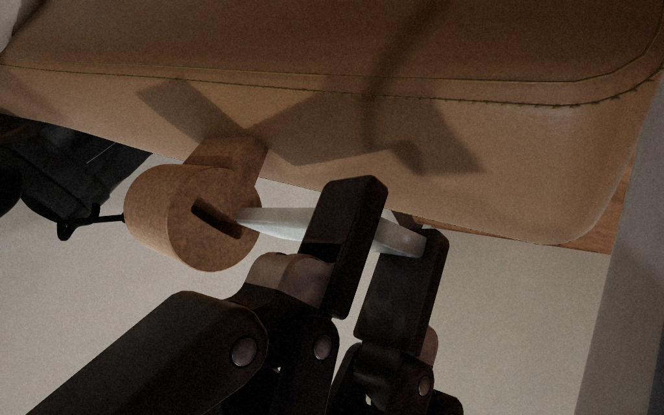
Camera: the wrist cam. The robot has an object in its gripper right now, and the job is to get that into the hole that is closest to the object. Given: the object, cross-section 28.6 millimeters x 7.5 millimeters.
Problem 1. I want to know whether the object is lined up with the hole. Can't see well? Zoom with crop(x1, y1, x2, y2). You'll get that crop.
crop(80, 60, 400, 380)
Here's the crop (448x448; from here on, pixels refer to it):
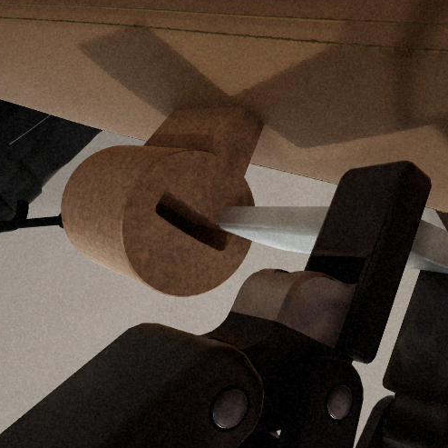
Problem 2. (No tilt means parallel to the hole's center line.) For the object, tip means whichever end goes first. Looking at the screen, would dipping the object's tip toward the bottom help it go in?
No
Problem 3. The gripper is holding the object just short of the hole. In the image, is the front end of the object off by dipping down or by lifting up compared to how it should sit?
down
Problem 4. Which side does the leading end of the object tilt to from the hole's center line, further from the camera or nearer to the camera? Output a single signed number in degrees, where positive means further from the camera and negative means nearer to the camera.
12
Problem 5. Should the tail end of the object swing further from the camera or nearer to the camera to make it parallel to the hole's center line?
further
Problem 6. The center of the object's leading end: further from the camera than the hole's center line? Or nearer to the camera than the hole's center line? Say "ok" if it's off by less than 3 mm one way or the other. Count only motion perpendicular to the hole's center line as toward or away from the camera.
further
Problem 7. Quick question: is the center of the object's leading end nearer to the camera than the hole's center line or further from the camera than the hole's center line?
further
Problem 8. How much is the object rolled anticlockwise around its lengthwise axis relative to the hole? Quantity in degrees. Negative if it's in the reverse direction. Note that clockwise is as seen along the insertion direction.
10
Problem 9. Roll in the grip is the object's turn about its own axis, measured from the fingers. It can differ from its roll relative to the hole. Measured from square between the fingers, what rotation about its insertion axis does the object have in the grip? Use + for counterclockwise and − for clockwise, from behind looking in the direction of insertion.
10°
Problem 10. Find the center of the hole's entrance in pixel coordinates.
[195, 223]
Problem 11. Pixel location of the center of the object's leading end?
[256, 230]
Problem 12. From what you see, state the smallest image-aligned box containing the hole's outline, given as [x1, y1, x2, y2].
[155, 189, 232, 250]
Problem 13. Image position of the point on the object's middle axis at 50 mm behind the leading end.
[335, 237]
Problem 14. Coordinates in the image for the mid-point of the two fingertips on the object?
[431, 209]
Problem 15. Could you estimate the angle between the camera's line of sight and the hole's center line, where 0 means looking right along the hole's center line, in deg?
30°
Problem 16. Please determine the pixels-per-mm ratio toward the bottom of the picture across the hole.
3.1
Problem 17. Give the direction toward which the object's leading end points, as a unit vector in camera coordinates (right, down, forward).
[-0.57, 0.00, 0.82]
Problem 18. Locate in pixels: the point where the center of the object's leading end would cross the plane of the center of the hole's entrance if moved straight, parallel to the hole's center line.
[247, 228]
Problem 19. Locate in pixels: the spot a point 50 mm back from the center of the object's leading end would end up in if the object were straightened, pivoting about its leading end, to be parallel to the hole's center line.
[361, 255]
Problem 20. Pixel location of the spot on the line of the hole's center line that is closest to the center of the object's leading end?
[204, 226]
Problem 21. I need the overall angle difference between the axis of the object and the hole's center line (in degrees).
13°
